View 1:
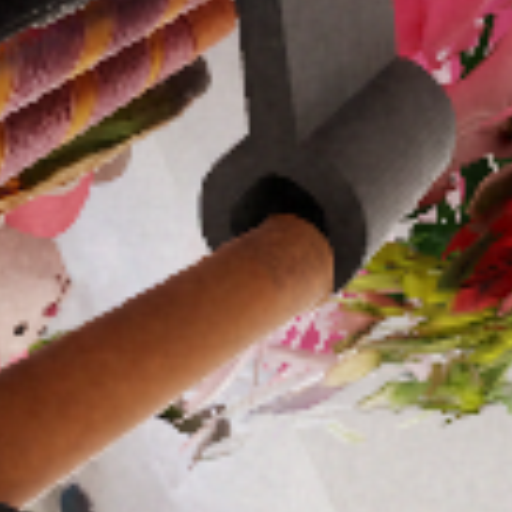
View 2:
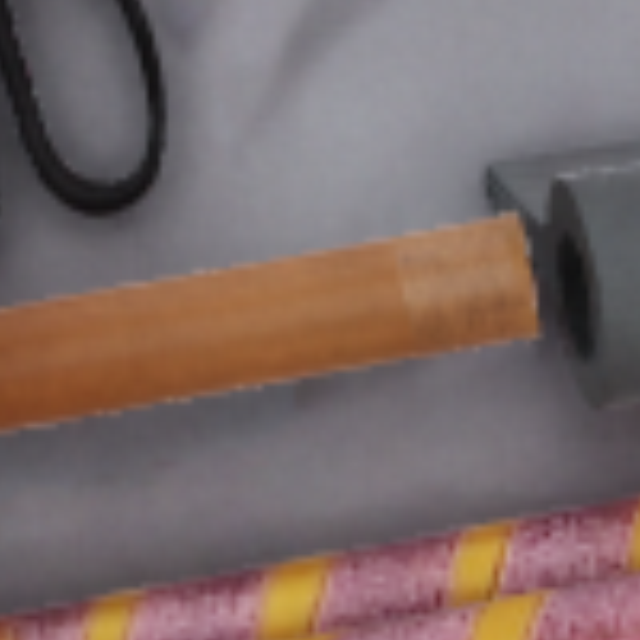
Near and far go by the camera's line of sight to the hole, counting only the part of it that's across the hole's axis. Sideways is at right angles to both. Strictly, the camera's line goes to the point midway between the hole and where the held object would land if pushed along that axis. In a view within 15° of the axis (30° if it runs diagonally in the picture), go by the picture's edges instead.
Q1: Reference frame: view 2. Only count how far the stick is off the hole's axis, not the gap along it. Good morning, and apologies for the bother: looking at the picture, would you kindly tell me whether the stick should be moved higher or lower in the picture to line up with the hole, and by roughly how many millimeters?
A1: Lower, by 4.3 mm

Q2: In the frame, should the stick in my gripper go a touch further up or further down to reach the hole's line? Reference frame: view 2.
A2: down

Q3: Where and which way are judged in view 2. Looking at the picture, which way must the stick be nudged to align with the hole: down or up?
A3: Down

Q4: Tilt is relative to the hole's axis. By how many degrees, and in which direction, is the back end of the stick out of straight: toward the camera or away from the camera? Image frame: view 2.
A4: 9°, away from the camera

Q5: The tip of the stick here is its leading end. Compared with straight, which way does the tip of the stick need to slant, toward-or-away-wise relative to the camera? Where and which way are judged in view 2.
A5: Away from the camera

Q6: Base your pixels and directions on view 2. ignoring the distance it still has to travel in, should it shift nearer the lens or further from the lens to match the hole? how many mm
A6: further from the lens, 5.3 mm
